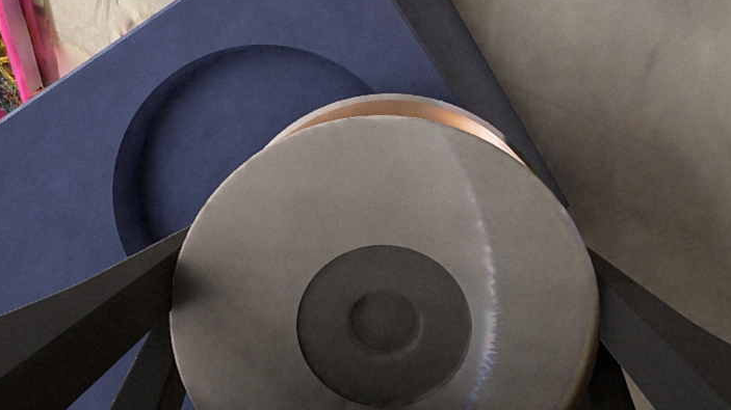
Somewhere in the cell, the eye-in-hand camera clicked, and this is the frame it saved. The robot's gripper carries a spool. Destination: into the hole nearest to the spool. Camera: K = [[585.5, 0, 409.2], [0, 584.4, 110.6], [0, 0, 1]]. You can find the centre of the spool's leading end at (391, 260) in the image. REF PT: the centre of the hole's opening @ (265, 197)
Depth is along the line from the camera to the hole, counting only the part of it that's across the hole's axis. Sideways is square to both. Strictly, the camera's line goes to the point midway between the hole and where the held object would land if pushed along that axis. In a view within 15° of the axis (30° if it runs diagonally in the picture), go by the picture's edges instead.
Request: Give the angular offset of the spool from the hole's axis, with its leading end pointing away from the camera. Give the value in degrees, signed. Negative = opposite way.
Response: -5

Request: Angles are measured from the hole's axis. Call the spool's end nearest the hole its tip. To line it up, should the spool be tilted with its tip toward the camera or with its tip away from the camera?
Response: Tilt it 5° with its tip away from the camera.

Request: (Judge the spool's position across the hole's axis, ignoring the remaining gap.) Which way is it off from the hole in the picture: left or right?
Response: Right

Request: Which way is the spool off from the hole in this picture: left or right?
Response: right

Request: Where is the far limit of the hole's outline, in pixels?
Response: (196, 328)

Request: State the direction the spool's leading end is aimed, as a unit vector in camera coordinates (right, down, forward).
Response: [0.02, -0.16, 0.99]

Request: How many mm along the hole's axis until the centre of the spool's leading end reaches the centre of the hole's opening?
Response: 17.1 mm

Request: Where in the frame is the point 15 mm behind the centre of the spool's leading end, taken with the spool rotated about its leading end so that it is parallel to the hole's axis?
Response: (389, 287)

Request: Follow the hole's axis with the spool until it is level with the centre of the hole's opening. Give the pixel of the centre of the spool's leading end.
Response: (394, 235)

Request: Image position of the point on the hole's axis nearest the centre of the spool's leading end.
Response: (244, 216)
